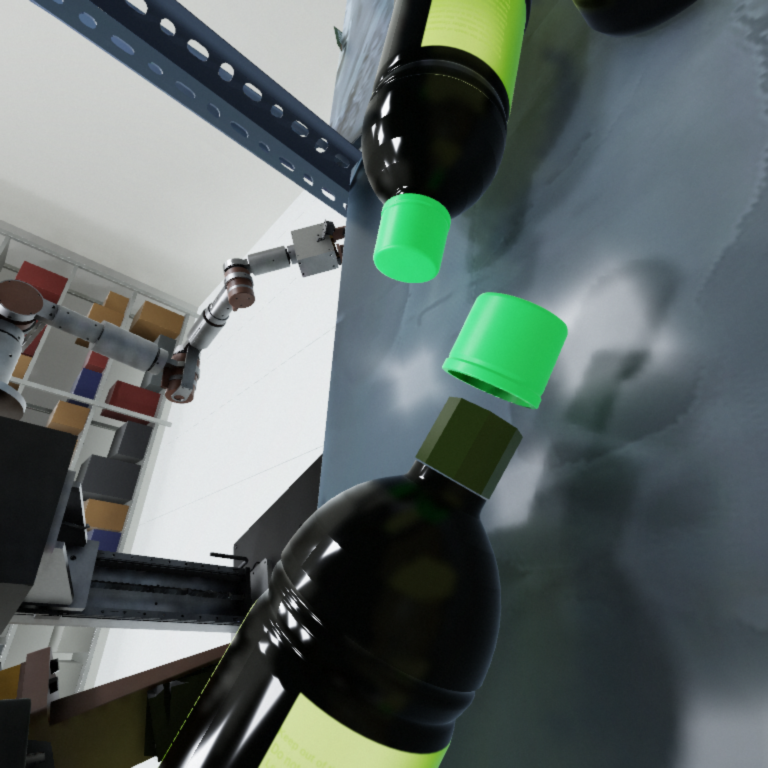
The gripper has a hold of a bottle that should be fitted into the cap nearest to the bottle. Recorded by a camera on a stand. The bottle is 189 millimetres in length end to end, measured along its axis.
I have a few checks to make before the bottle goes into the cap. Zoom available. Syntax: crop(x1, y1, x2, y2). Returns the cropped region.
crop(200, 260, 610, 670)
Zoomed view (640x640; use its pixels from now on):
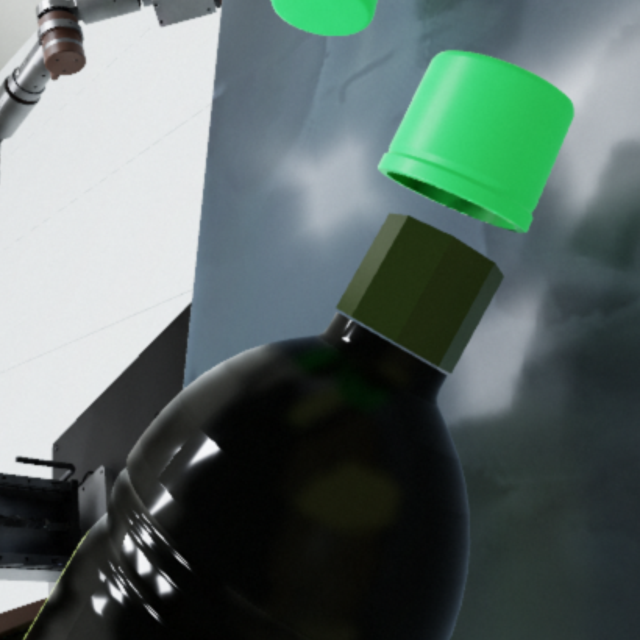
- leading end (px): (446, 243)
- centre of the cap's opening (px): (449, 200)
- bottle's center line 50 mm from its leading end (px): (319, 474)
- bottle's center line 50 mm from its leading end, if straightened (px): (339, 477)
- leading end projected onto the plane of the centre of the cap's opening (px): (462, 208)
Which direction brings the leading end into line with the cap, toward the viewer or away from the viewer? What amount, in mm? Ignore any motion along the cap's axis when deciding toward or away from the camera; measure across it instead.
Can't tell exactly from this view: somewhere between 6.0 mm toward and 7.0 mm away. A closer look or another angle would help.
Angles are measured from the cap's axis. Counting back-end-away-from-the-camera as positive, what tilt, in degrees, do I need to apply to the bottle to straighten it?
6.2 degrees
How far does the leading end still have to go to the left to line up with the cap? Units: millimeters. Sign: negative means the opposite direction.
+2.8
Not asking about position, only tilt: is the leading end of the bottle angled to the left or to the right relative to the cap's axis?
right
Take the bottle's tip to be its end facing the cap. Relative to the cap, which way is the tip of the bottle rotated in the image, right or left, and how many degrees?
Right, 4.1 degrees
